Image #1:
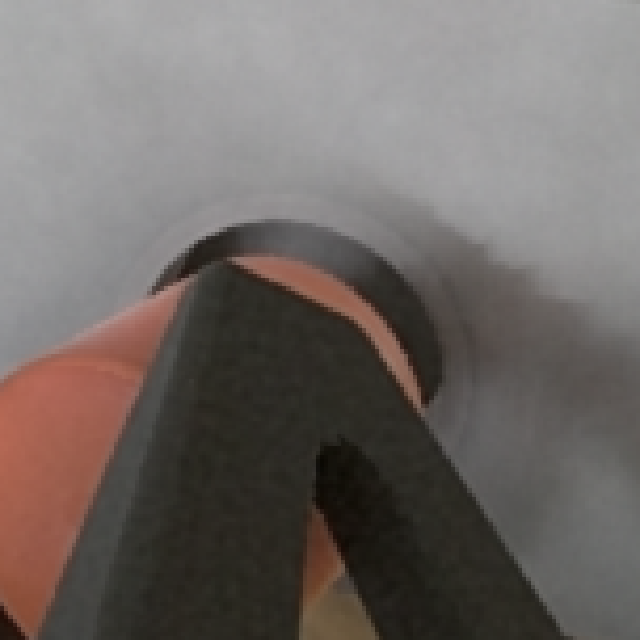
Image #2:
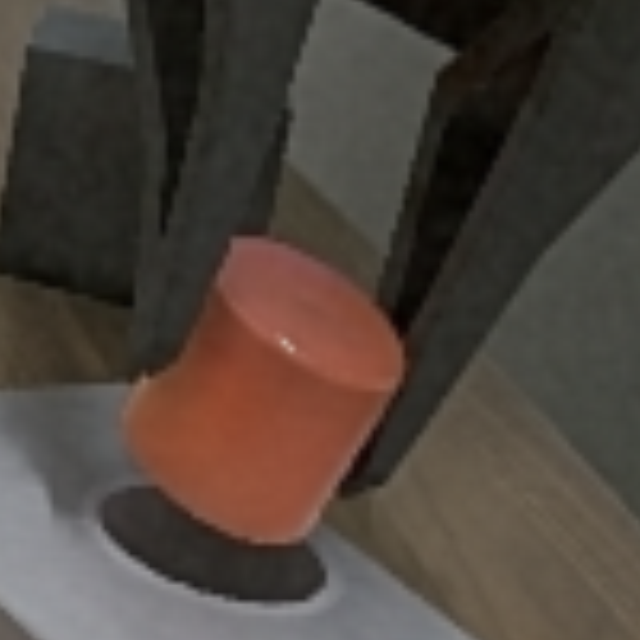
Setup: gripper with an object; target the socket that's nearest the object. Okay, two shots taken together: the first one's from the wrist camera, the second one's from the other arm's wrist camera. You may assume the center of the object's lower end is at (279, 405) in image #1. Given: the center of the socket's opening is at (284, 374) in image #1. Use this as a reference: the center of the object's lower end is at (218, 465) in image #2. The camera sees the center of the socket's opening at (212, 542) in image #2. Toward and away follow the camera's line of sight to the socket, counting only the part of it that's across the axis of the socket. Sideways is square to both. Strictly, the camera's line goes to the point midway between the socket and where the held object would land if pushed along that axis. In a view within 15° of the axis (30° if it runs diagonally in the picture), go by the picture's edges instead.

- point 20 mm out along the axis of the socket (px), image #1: (236, 465)

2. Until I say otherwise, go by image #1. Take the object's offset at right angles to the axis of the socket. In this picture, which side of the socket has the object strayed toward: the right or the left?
It has strayed toward the right.

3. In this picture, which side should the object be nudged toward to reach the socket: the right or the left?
It should be nudged toward the left.

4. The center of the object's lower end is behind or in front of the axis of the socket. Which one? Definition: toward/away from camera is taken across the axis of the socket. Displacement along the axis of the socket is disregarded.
in front

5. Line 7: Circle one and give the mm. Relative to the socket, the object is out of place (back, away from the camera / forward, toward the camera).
Forward, toward the camera, 2 mm

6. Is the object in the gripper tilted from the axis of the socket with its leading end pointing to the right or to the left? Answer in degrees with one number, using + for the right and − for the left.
15

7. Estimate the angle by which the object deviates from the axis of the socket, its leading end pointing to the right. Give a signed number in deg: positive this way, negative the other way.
15

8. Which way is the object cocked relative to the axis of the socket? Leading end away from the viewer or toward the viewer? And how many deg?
toward, 9°

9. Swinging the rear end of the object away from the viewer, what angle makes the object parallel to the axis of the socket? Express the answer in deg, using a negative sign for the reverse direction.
-9
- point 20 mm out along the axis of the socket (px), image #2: (251, 394)
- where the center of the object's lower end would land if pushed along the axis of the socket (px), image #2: (199, 537)
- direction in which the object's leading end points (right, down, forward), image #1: [0.44, -0.26, 0.86]
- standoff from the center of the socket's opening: 10 mm
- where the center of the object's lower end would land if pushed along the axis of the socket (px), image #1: (300, 365)

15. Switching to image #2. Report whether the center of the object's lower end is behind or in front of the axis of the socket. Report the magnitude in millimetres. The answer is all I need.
0 mm
